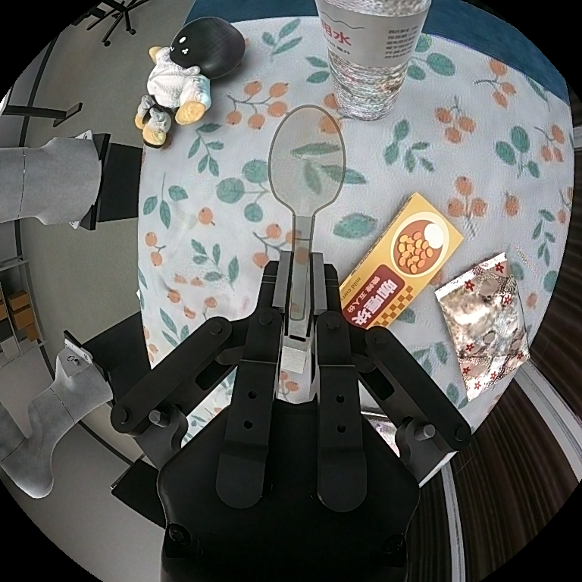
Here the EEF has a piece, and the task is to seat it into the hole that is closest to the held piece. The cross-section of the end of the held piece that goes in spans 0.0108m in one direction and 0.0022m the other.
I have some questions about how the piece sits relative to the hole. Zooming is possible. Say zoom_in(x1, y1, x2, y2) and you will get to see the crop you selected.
zoom_in(250, 270, 350, 370)
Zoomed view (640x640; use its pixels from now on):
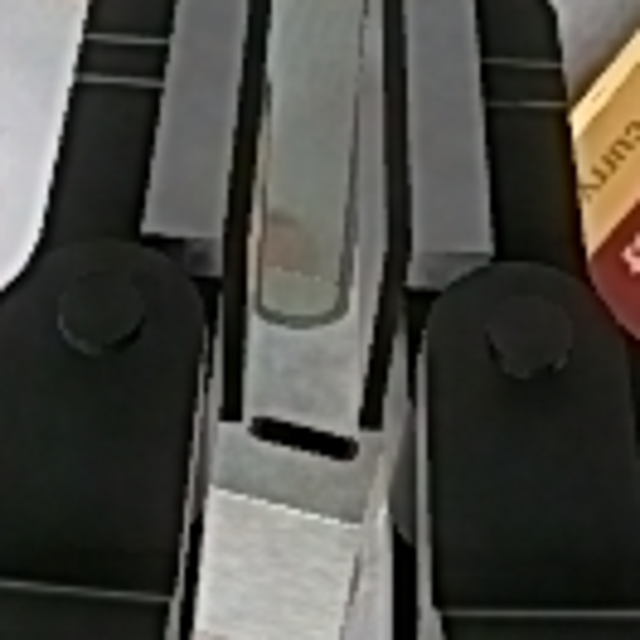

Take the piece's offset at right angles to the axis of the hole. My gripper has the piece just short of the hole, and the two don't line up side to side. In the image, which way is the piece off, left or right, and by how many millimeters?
Left, 2.1 mm

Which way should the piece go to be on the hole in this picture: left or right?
right

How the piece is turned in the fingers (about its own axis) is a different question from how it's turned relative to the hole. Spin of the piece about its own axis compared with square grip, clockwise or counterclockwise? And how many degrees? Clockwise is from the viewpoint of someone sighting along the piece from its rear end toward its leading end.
0 deg
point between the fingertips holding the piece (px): [322, 27]
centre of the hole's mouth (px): [303, 438]

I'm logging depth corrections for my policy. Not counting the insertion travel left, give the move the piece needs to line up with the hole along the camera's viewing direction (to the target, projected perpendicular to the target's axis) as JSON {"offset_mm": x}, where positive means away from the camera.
{"offset_mm": 1.9}

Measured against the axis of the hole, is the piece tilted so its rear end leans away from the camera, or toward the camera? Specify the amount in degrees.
1 deg toward
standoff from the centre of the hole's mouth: 29.3 mm
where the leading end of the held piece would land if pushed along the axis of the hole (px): [285, 450]

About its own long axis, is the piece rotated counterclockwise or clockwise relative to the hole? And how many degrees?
13 deg counterclockwise

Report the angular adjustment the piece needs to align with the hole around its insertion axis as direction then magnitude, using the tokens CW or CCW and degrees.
CW 13
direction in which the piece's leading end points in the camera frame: [-0.02, 0.62, 0.79]
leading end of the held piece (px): [297, 325]
